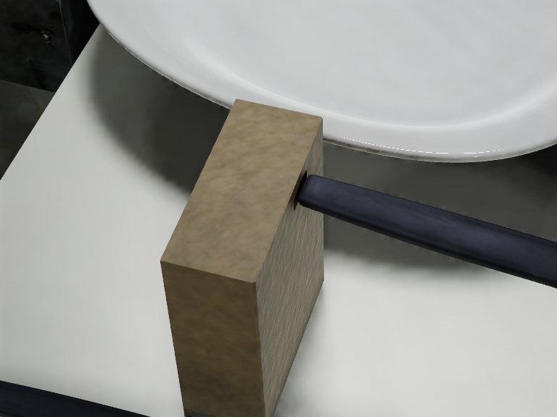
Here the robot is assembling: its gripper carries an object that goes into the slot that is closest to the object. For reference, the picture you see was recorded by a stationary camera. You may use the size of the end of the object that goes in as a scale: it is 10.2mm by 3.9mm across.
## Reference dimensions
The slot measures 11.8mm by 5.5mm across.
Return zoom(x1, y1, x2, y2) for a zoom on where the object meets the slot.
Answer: zoom(250, 90, 410, 250)
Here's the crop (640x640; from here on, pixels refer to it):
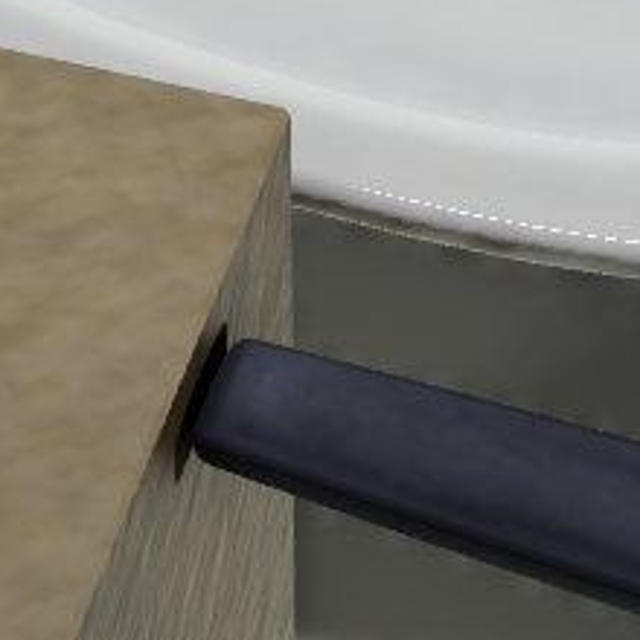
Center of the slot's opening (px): (200, 399)

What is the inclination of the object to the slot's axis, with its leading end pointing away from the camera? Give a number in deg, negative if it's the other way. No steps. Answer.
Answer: 1.4

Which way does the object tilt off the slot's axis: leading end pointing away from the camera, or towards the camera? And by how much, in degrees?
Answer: 1.4° away

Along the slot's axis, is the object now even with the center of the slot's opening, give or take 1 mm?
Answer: Yes
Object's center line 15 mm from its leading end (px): (419, 457)
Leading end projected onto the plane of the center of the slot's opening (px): (201, 391)
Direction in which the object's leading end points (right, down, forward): [-0.93, -0.29, 0.24]

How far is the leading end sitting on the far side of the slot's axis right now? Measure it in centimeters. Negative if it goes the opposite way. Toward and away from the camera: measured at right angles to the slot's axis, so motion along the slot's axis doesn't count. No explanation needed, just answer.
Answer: -0.04
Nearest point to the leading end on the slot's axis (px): (208, 401)

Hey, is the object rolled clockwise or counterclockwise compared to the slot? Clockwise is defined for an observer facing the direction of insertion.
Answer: Counterclockwise

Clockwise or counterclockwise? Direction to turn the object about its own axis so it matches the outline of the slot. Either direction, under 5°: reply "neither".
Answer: Clockwise
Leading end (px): (209, 393)

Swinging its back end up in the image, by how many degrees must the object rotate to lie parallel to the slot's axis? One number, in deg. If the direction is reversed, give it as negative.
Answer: 4.2

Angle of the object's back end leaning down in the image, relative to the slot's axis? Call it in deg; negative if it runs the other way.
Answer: 4.2
